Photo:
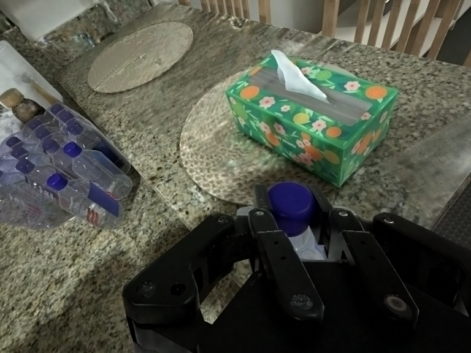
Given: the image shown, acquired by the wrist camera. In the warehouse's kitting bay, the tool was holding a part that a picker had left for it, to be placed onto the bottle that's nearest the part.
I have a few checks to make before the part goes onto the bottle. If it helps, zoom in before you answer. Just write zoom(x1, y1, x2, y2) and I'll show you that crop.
zoom(240, 180, 340, 280)
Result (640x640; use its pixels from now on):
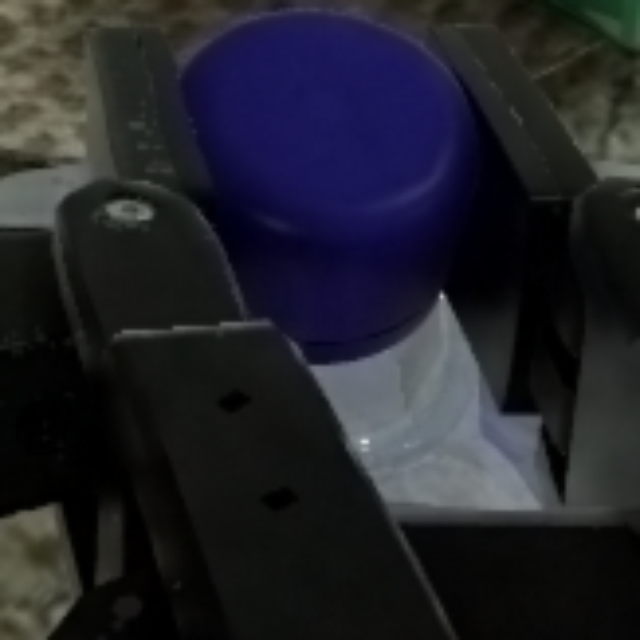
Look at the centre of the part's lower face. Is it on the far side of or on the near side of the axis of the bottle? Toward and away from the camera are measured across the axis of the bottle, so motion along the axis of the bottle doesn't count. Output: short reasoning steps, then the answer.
Lower end at x=298, y=238, bottle at x=328, y=282
Gap along the axis ≈ 22.7 mm
Pushed straight on, it lands at x=319, y=324
Its miss has a component of 40.1 px to the near side
Scale that way ≈ 8.41 px/mm
Offset = 40.1 / 8.41 = 4.8 mm
=> Near side
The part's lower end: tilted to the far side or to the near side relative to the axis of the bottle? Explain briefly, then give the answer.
Lower end at x=298, y=238
20 mm back along its center line: x=325, y=112
If it were straight, that would be at x=275, y=145
The difference has a component of 26.6 px to the far side
At about 9.67 px/mm, that's 26.6 / 9.67 = 2.8 mm
Its top leans asin(2.8 / 20) = 8° that way, so its lower end points to the near side
=> Near side
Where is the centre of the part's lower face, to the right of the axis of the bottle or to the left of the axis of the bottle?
Left
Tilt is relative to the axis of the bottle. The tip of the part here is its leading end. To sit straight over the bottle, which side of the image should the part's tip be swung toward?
Right
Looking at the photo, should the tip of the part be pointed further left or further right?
It should be pointed further right.
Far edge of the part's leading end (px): x=267, y=125
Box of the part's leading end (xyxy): [152, 125, 445, 366]
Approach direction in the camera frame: [0.26, 0.55, 0.79]
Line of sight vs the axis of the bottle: 24°
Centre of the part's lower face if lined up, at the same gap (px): x=308, y=192
